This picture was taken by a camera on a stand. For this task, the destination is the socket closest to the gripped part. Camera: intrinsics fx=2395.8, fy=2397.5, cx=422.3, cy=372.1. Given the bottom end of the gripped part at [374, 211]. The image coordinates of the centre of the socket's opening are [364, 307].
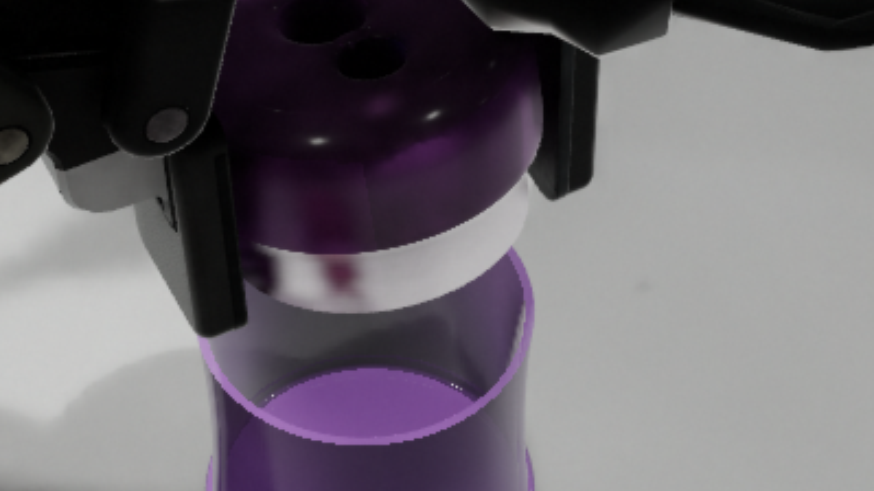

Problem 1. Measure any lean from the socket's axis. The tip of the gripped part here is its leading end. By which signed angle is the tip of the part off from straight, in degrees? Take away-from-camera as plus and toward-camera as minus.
-11°
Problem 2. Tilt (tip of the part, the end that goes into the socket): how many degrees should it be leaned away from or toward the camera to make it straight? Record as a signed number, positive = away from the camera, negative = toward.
11°
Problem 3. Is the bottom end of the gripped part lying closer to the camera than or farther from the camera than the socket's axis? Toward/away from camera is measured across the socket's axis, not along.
farther
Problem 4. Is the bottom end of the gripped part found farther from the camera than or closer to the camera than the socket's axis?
farther
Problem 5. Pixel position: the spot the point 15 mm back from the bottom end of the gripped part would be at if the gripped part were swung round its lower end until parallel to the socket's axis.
[373, 131]
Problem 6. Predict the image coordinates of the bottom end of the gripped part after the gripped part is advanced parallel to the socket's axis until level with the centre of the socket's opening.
[375, 240]
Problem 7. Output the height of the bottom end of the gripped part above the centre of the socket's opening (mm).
5.8
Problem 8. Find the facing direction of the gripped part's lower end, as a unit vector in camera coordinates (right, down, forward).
[0.12, 0.74, 0.67]
